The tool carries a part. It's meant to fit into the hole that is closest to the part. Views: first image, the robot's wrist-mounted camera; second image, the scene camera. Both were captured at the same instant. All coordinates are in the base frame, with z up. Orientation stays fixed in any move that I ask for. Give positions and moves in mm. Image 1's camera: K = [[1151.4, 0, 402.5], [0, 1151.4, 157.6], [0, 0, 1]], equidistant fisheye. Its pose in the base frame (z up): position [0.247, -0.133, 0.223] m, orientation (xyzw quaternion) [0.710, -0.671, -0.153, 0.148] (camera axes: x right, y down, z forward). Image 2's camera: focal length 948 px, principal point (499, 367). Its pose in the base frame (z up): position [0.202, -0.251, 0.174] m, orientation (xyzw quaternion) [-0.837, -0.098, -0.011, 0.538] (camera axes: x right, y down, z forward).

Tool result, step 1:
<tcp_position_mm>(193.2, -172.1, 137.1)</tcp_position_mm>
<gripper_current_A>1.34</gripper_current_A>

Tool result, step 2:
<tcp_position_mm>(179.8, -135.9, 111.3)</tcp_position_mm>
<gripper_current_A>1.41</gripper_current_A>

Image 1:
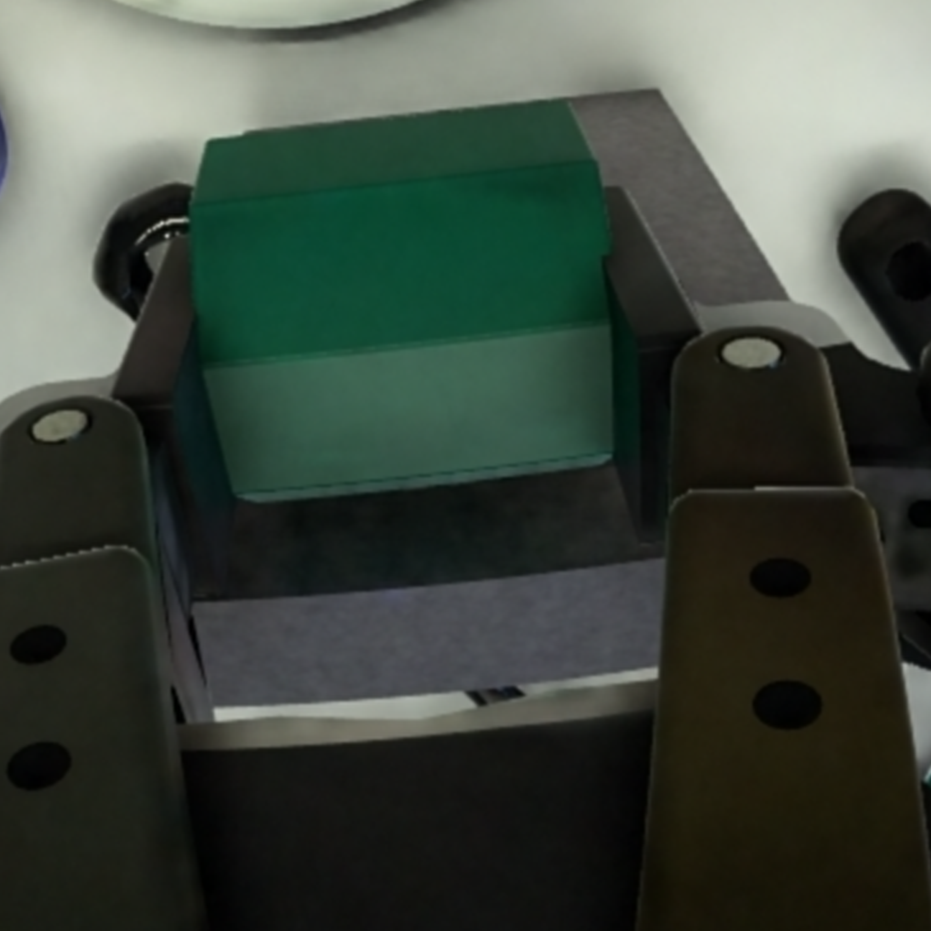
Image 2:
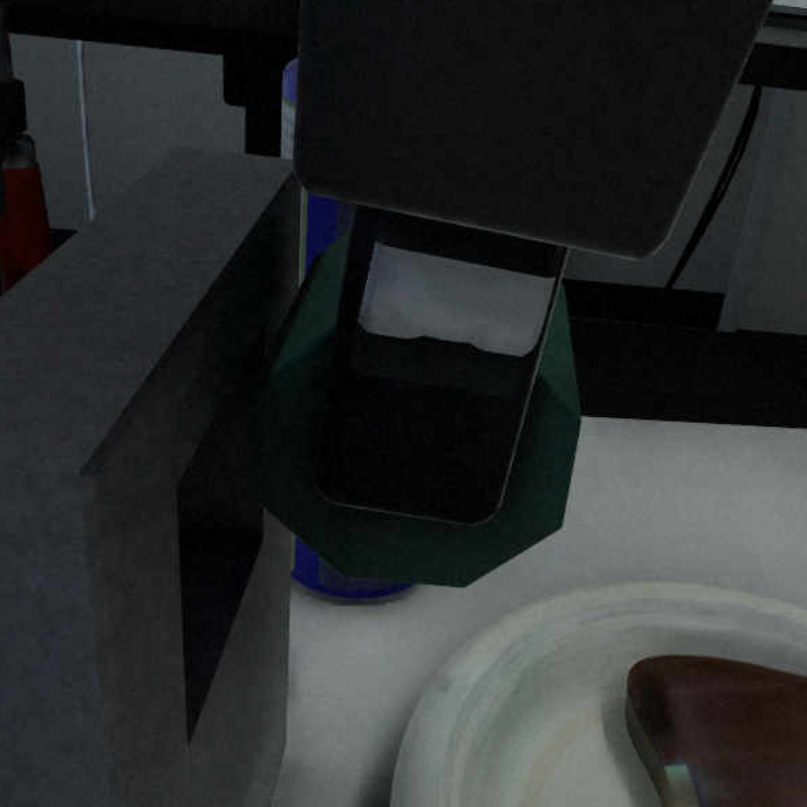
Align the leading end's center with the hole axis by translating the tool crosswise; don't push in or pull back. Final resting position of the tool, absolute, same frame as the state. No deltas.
(181.8, -148.6, 94.3)
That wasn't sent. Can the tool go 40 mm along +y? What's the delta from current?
(0.0, 40.0, 0.0)
